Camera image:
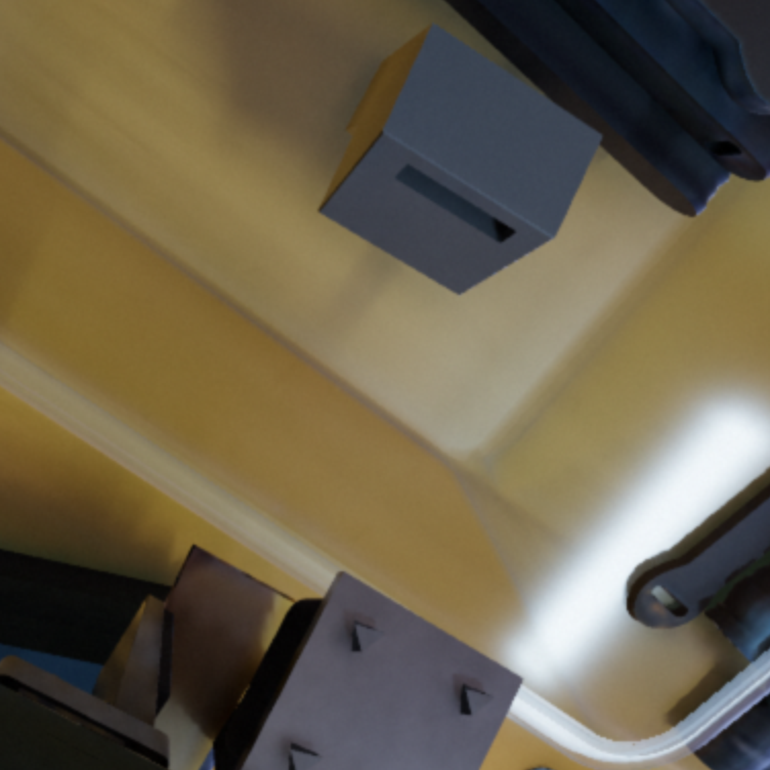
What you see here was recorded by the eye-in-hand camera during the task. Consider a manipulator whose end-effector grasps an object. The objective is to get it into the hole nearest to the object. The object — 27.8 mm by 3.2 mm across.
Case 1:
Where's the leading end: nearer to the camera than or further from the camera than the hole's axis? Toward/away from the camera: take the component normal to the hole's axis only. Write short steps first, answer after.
Leading end at (247, 570), hole at (455, 204)
Gap along the axis ≈ 105.7 mm
Pushed straight in, it lands at (443, 151)
Its miss has a component of 43.9 px nearer to the camera
Scale that way ≈ 2.53 px/mm
Offset = 43.9 / 2.53 = 17.4 mm
Answer: Nearer
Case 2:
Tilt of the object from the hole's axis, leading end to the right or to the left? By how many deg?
Right, 3°
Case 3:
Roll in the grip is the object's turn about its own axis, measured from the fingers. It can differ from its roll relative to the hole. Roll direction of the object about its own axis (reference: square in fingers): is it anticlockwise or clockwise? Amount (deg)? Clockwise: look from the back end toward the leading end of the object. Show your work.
Across its leading end, its midline runs from (193, 544) to (298, 596)
Square in the fingers, that would run from (193, 544) to (299, 596)
So it's rolled about 2° clockwise
Answer: Clockwise, 2°
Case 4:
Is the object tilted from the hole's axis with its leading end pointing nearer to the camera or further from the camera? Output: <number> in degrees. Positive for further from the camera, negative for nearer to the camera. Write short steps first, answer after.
If it were straight, the object would be seen about 86° from end-on
It's seen about 97° from end-on
Its back end leans 97 - 86 = 11° further from the camera, so its leading end points nearer to the camera
Answer: -11
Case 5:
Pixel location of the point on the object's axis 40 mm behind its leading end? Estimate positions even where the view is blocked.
(168, 718)
